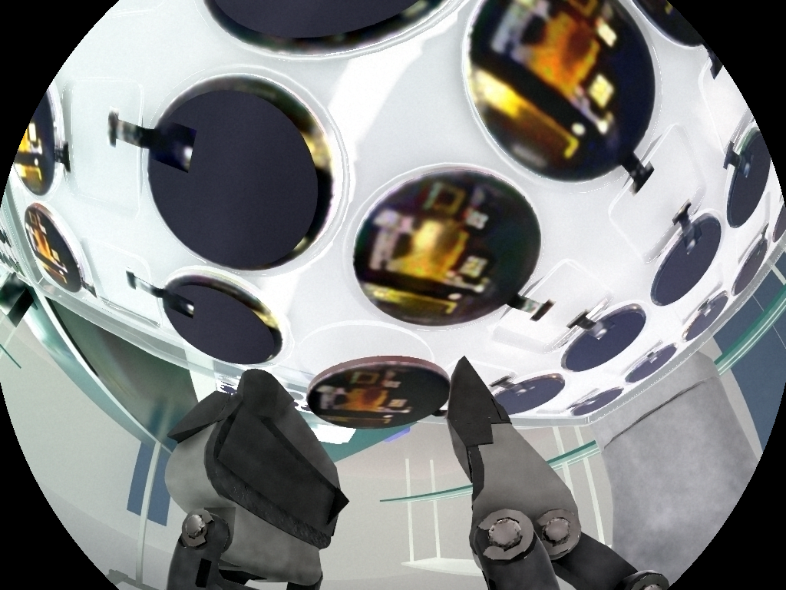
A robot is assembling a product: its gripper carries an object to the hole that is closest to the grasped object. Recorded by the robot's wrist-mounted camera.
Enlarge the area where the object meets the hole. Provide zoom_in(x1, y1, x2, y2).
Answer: zoom_in(210, 240, 500, 530)
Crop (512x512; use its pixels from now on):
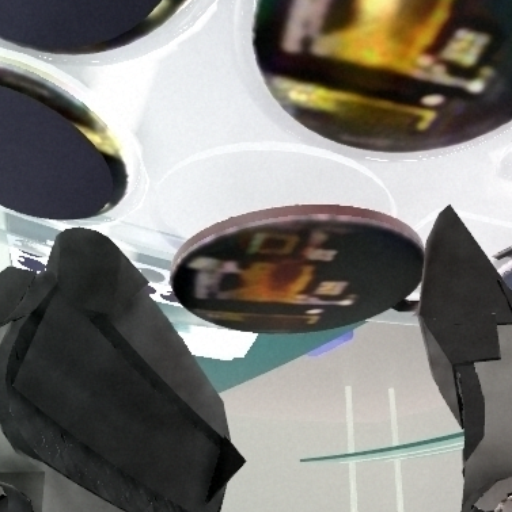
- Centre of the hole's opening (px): (272, 227)
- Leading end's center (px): (299, 274)
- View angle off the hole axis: 60°
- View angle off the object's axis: 63°
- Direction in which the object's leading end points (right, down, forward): [-0.12, -0.66, 0.74]
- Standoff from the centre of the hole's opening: 12.2 mm
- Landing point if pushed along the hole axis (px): (298, 218)

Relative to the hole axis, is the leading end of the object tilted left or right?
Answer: Left

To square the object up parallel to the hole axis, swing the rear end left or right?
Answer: Left

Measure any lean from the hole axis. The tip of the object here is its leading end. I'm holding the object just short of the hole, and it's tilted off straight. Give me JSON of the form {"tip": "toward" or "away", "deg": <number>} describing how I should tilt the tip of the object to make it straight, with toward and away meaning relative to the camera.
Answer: {"tip": "toward", "deg": 3}

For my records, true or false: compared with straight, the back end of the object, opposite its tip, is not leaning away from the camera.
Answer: True

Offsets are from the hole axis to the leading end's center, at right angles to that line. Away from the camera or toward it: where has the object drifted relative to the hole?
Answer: Toward it

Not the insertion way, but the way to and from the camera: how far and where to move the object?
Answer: 3.9 mm farther from the camera
